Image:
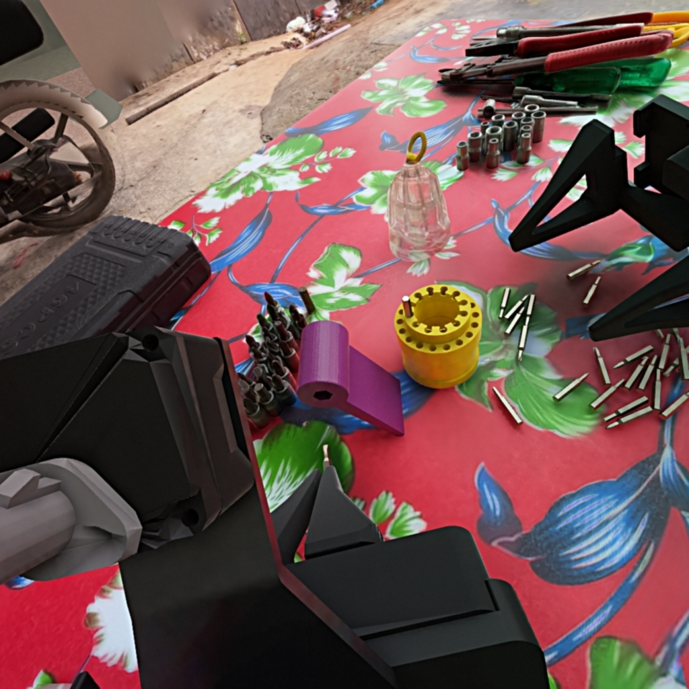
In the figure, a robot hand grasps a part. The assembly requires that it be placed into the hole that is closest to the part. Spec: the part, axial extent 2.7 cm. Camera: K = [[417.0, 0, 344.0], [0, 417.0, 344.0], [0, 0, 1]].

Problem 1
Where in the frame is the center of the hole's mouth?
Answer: (322, 395)
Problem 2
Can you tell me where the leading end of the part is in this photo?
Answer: (325, 445)
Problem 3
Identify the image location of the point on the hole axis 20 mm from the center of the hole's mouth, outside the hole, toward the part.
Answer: (321, 431)
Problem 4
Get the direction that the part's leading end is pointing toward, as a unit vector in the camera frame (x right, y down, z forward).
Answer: [-0.14, -0.74, 0.66]
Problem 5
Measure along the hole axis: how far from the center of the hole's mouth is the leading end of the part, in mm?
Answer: 25.5 mm
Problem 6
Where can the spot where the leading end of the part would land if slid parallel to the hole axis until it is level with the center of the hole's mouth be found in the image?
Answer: (327, 398)
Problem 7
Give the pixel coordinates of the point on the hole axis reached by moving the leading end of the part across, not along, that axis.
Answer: (320, 442)
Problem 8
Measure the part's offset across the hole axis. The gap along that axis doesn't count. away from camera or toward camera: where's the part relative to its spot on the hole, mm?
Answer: away from camera, 3.1 mm
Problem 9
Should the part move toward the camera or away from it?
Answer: toward
